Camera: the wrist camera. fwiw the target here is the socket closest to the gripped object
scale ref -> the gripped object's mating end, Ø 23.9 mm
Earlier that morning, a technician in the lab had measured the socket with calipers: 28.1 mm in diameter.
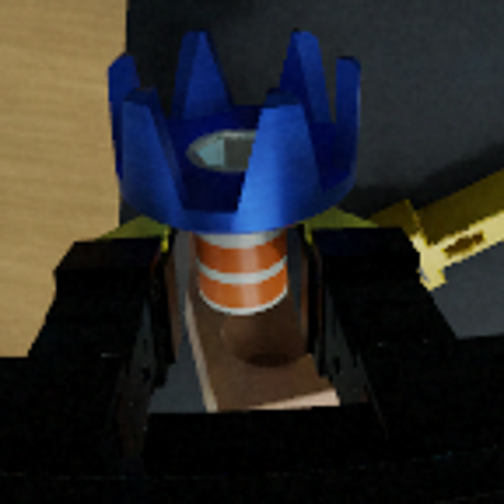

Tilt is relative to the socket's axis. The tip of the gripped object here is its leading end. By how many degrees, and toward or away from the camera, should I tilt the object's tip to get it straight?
6.2 degrees, away from the camera.

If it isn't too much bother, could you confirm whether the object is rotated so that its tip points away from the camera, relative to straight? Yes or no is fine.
No
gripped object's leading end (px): [243, 285]
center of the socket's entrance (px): [269, 330]
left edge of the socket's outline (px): [221, 332]
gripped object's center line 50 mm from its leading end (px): [234, 114]
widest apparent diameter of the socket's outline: 95 px
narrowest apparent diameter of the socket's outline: 70 px
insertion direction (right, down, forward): [0.01, 0.83, 0.56]
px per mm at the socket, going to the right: 3.4
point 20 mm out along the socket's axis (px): [268, 282]
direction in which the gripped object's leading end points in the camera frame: [0.02, 0.89, 0.46]
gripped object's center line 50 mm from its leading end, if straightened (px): [235, 125]
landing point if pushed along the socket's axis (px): [246, 336]
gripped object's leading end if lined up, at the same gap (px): [268, 280]
